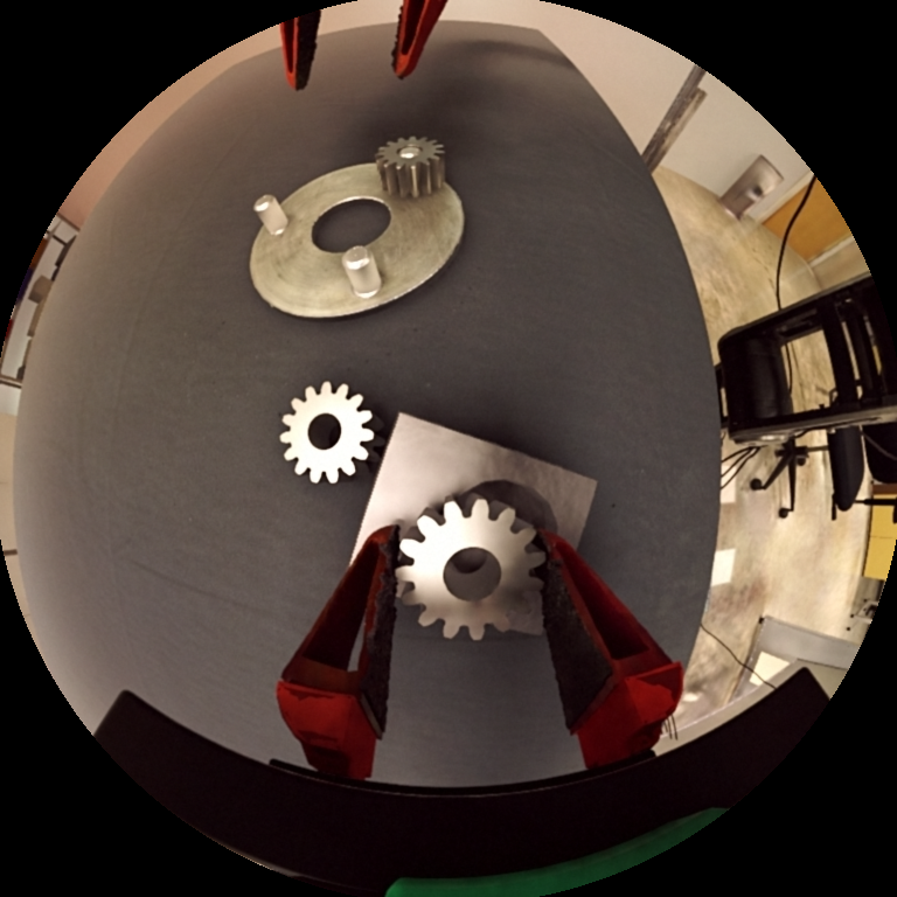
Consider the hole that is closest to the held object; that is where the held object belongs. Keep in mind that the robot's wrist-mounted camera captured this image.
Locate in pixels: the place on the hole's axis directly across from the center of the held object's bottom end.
[502, 540]
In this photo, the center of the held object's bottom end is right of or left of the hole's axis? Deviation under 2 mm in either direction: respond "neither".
Left
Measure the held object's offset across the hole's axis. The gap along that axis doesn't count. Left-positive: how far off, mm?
12.9 mm
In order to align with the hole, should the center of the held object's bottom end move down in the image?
No
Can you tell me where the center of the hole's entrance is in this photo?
[501, 539]
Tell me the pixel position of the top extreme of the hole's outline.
[501, 479]
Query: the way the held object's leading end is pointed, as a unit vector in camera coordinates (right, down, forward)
[-0.01, 0.09, 1.00]
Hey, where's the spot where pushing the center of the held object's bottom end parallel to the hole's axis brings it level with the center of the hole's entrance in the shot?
[465, 551]
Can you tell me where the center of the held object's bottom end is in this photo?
[465, 553]
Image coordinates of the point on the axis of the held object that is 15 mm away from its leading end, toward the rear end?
[469, 564]
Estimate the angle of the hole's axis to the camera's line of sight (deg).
16°
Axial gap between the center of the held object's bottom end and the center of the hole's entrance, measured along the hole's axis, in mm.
2.5 mm
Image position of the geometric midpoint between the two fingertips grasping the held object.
[466, 546]
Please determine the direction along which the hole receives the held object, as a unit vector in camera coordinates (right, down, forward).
[-0.01, 0.08, 1.00]
